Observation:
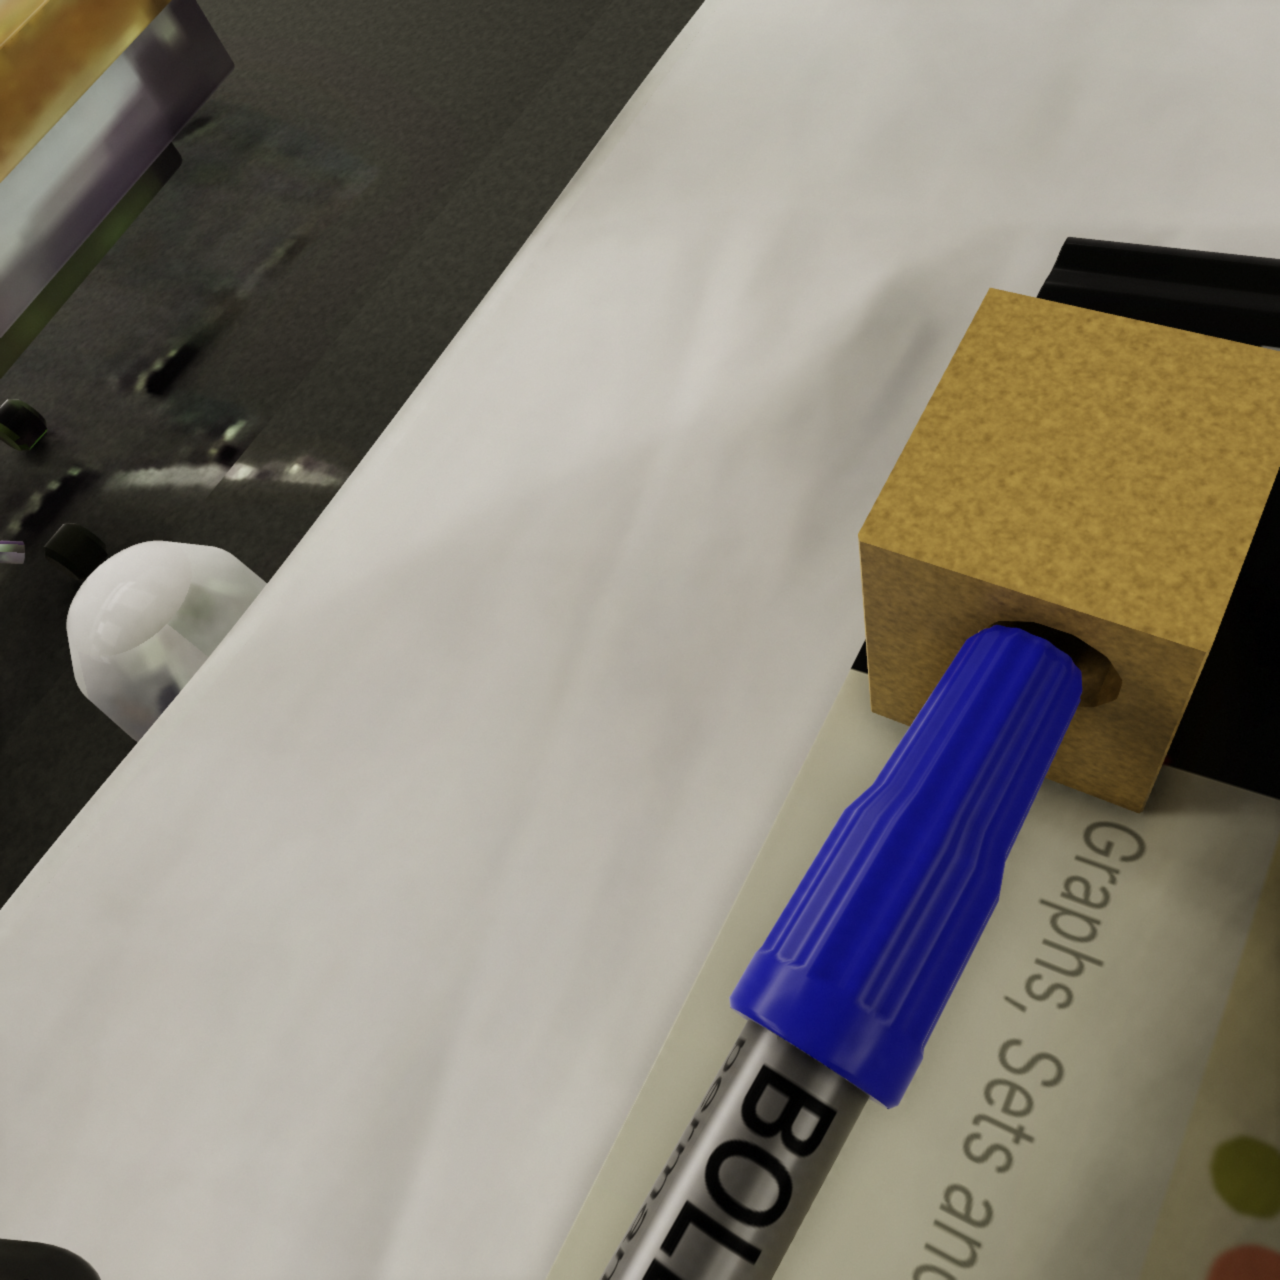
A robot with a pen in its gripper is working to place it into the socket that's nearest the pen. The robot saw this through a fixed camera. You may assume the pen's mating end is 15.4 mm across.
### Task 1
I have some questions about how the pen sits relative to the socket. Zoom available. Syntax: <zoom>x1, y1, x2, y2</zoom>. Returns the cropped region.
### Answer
<zoom>690, 520, 1280, 1110</zoom>
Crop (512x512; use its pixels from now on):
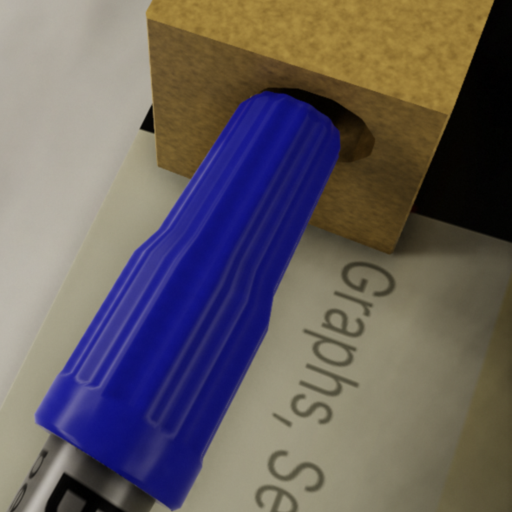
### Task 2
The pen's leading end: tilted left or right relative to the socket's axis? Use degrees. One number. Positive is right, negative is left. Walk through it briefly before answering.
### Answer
Leading end at (295,117)
50 mm back along its center line: (102,465)
If it were straight, that would be at (134,479)
The difference has a component of 36.4 px left
At about 9.13 px/mm, that's 36.4 / 9.13 = 4.0 mm
Its tail end leans asin(4.0 / 50) = 5° that way, so its leading end points right
So: 5
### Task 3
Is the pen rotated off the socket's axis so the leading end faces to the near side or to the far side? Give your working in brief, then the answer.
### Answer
If it were straight, the pen would be seen about 61° from end-on
It's seen about 67° from end-on
Its tail end leans 67 - 61 = 6° to the far side, so its leading end points to the near side
So: near side
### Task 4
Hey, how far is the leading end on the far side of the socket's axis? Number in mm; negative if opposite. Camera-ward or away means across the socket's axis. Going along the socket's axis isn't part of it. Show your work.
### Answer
Leading end at (295,117), socket at (309,125)
Gap along the axis ≈ 1.6 mm
Pushed straight in, it lands at (300,108)
Its miss has a component of 13.1 px to the near side
Scale that way ≈ 3.76 px/mm
Offset = 13.1 / 3.76 = 3.5 mm
So: -3.5
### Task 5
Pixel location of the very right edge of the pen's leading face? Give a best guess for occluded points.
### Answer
(345,142)
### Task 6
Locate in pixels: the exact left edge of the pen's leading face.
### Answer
(247,94)
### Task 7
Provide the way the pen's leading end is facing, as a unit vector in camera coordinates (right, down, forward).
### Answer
[0.53, -0.81, 0.24]
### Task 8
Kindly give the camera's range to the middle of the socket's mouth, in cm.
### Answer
14.4 cm
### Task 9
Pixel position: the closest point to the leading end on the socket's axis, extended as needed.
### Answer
(305,135)
